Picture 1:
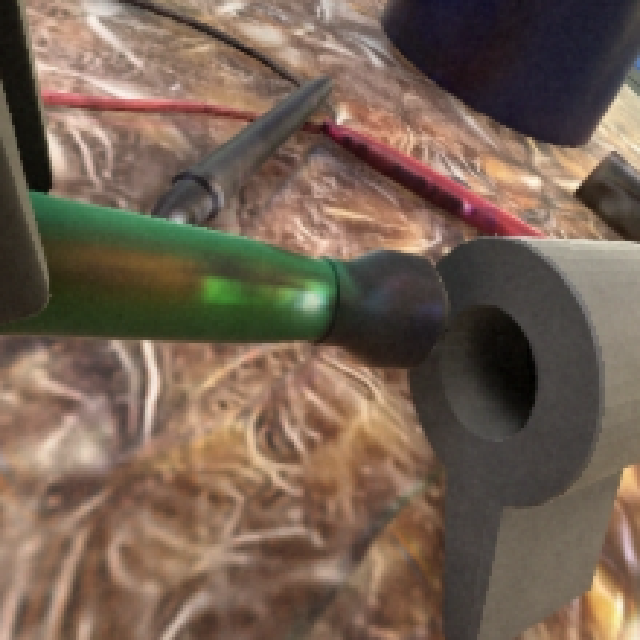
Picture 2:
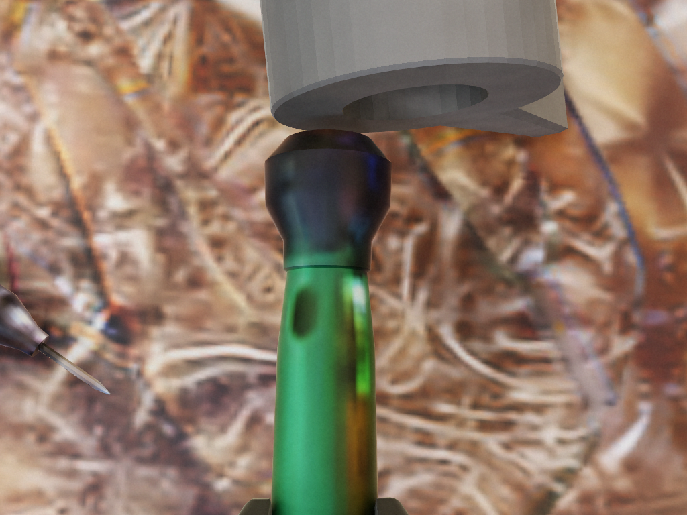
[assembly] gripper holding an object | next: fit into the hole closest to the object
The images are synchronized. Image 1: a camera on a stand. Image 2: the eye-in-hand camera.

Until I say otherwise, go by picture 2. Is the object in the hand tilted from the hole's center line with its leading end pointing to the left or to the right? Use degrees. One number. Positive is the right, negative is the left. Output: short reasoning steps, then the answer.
Leading end at (328, 142)
50 mm back along its center line: (324, 480)
If it were straight, that would be at (361, 471)
The difference has a component of 34.1 px to the left
At about 6.78 px/mm, that's 34.1 / 6.78 = 5.0 mm
Its tail end leans asin(5.0 / 50) = 6° that way, so its leading end points to the right
So: 6
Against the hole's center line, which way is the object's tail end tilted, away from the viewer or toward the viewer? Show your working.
If it were straight, the object would be seen about 80° from end-on
It's seen about 74° from end-on
Its tail end leans 80 - 74 = 6° toward the viewer, so its leading end points away from the viewer
So: Toward
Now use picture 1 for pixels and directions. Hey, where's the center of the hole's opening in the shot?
(483, 372)
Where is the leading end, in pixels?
(423, 314)
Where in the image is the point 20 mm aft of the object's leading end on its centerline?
(315, 300)
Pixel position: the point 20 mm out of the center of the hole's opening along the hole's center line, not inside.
(379, 390)
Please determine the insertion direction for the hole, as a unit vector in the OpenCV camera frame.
[0.79, -0.08, 0.60]
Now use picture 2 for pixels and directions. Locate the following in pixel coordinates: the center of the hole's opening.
(414, 103)
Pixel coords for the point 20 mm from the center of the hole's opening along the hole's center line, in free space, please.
(428, 235)
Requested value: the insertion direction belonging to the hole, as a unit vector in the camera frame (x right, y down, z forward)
[-0.10, -0.99, 0.02]
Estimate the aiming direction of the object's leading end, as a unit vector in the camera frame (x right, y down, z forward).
[0.01, -0.99, 0.13]
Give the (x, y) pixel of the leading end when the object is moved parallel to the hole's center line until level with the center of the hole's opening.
(325, 113)
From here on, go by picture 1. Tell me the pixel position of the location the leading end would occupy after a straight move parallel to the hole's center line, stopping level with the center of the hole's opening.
(443, 312)
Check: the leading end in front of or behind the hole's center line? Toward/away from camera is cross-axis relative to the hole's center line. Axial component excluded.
Behind
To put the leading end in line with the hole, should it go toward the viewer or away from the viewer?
Toward
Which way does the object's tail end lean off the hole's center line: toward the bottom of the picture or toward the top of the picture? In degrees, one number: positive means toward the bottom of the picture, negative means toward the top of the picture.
-9
